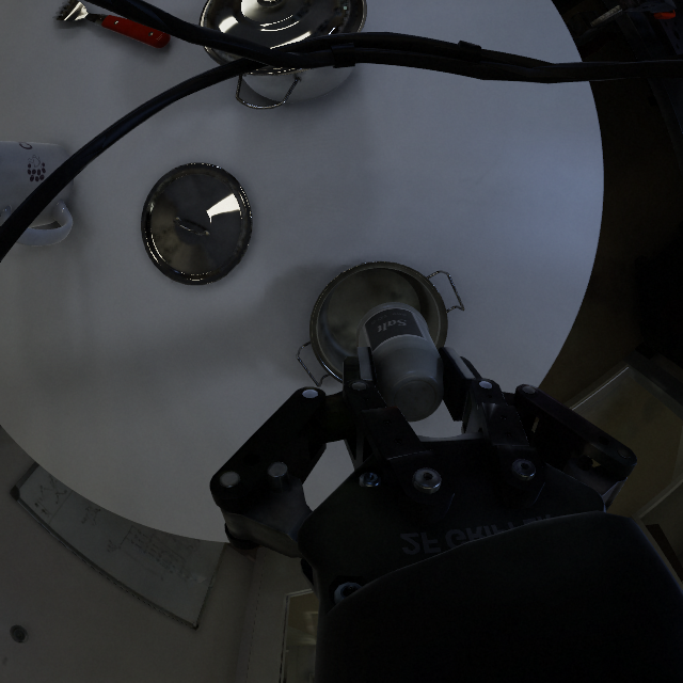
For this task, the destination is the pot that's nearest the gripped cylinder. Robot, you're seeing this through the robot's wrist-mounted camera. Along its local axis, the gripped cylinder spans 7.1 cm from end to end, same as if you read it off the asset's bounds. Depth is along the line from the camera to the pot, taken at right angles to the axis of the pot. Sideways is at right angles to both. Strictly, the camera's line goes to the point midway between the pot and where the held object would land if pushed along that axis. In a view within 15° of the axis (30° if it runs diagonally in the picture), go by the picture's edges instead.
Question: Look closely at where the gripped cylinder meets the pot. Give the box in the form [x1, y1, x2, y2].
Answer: [290, 220, 530, 460]
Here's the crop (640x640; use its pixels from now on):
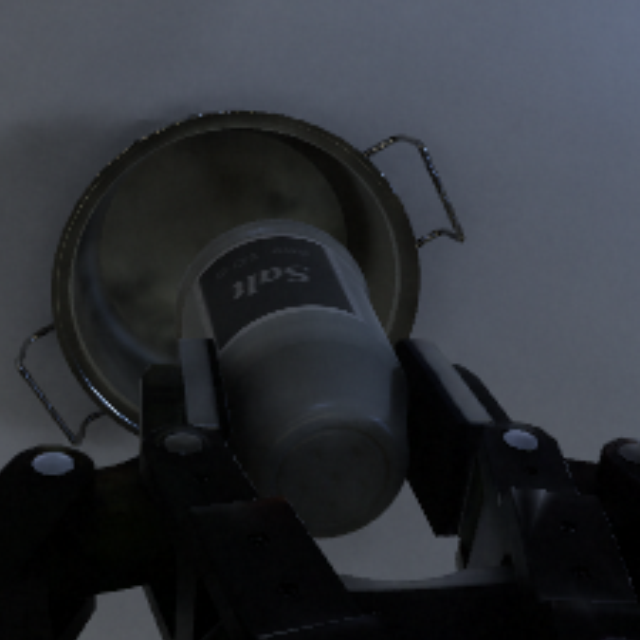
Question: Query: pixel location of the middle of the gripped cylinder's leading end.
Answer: [271, 311]
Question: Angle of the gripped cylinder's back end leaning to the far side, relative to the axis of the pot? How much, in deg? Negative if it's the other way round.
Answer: 0
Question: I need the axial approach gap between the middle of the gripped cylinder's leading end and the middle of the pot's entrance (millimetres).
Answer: 27.3 mm
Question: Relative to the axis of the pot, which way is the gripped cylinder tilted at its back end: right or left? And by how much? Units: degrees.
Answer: 0°
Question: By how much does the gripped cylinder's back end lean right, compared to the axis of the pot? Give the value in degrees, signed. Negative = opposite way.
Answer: 0
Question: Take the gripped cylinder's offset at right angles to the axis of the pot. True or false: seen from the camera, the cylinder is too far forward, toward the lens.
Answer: True
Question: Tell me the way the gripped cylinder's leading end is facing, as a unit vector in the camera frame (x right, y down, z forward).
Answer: [0.00, -0.39, 0.92]
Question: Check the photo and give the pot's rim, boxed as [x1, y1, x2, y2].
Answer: [59, 120, 411, 452]
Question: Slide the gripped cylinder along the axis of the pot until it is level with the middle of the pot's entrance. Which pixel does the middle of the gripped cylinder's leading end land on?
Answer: [255, 272]
